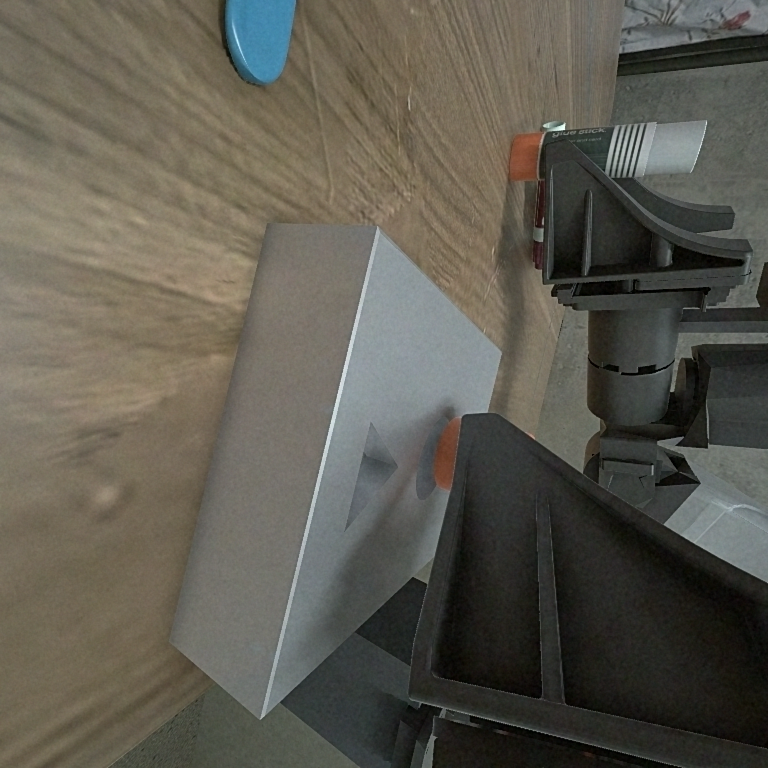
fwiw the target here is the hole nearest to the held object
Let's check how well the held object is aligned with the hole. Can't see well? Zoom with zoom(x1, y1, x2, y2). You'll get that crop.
zoom(330, 310, 520, 500)
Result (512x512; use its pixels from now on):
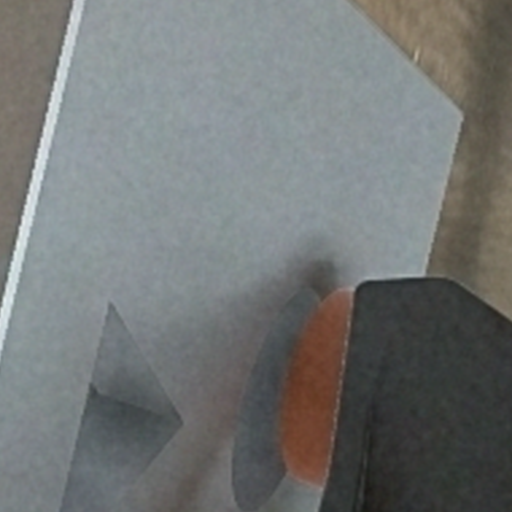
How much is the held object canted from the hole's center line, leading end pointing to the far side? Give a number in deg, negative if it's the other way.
+8
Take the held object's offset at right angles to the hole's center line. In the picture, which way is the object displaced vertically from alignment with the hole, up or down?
Up
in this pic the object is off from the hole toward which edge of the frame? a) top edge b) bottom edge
a
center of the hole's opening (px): (281, 399)
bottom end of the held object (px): (328, 384)
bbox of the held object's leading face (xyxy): [279, 287, 370, 481]
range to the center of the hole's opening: 14.2 cm
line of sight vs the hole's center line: 73°
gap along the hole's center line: 5 mm
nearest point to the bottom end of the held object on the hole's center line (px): (313, 410)
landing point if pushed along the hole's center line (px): (297, 374)
